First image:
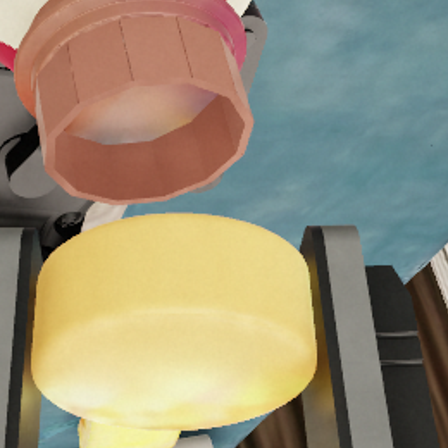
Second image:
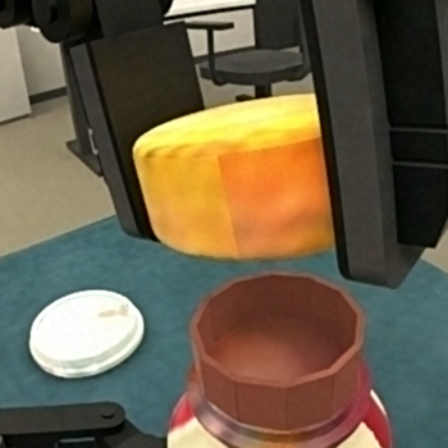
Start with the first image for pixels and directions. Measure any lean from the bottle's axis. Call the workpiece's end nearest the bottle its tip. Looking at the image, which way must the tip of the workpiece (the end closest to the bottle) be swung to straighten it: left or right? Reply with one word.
left
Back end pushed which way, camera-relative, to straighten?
Away from the camera.
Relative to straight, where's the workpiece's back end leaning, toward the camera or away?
It's leaning toward the camera.
